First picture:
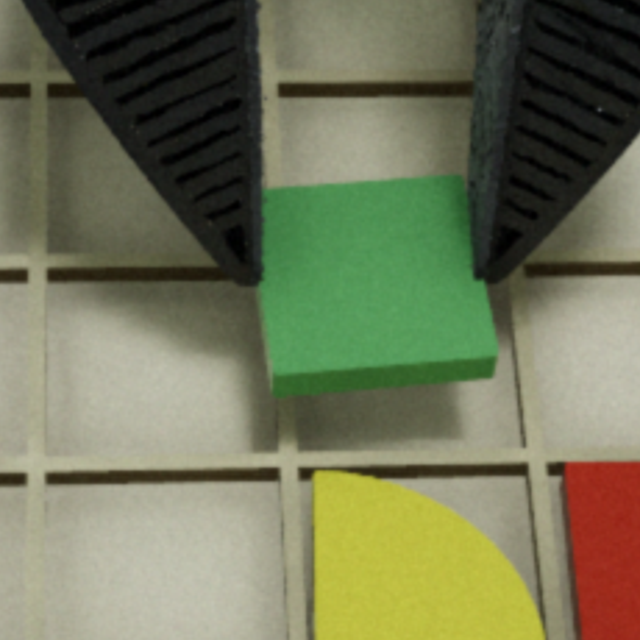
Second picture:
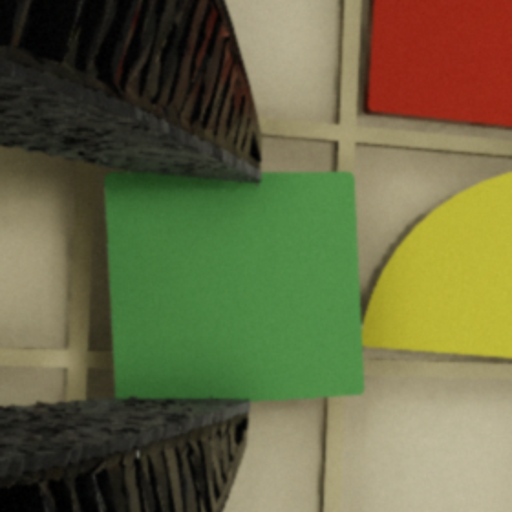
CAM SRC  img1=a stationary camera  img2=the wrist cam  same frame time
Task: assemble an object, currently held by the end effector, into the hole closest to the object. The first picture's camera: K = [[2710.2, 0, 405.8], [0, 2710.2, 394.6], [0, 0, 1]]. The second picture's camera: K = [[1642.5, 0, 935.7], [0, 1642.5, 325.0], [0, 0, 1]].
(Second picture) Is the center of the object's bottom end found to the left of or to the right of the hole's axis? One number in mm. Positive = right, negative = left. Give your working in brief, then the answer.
Leading end at (235, 287), hole at (217, 242)
Gap along the axis ≈ 14.9 mm
Pushed straight in, it lands at (226, 288)
Its miss has a component of 8.7 px right
Scale that way ≈ 8.68 px/mm
Offset = 8.7 / 8.68 = 1.0 mm
Final answer: 1.0
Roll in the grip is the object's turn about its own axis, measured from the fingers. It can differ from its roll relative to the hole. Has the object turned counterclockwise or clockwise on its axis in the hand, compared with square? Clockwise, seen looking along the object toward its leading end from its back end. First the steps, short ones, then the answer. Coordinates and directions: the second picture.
Across its leading end, its midline runs from (229, 175) to (240, 400)
Square in the fingers, that would run from (240, 175) to (229, 400)
So it's rolled about 5° counterclockwise
Final answer: Counterclockwise
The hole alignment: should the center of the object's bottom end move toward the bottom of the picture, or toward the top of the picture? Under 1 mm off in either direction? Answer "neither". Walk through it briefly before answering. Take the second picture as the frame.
Leading end at (235, 287), hole at (217, 242)
Gap along the axis ≈ 14.9 mm
Pushed straight in, it lands at (226, 288)
Its miss has a component of 46.4 px toward the bottom of the picture
Scale that way ≈ 7.98 px/mm
Offset = 46.4 / 7.98 = 5.8 mm
Final answer: Up
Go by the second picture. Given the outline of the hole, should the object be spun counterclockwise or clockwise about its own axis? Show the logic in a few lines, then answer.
Across its leading end, its midline runs from (229, 175) to (240, 400)
Matched to the hole, that would run from (240, 175) to (230, 400)
So it's rolled about 5° counterclockwise
Final answer: Clockwise
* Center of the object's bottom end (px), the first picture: (367, 294)
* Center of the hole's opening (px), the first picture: (404, 355)
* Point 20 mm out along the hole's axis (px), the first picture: (418, 261)
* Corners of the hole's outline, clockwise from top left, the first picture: (285, 264), (507, 262), (528, 449), (296, 453)
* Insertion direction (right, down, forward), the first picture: [-0.08, 0.54, 0.84]
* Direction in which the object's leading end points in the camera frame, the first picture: [-0.08, 0.53, 0.84]
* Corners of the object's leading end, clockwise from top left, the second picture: (103, 175), (348, 174), (358, 392), (115, 407)
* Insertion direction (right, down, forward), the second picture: [-0.46, -0.01, 0.89]
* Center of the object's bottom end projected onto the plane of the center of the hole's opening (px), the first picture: (359, 364)
